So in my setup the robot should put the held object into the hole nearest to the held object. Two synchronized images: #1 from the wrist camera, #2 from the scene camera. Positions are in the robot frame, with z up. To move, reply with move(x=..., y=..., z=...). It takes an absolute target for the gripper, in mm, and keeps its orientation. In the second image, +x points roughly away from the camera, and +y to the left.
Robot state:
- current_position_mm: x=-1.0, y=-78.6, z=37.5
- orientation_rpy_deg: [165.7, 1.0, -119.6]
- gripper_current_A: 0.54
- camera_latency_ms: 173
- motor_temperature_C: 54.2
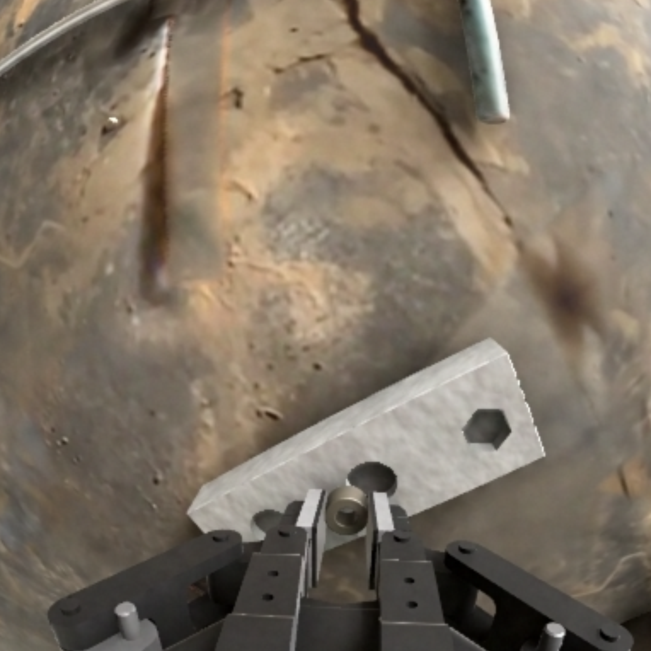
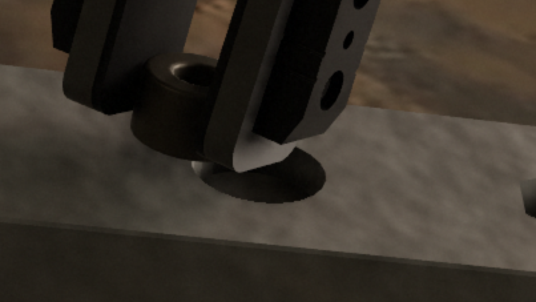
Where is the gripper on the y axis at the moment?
-78.6 mm
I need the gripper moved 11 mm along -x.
move(x=-12.0, y=-78.6, z=37.5)
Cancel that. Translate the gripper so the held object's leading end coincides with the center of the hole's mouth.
move(x=0.7, y=-90.3, z=33.1)
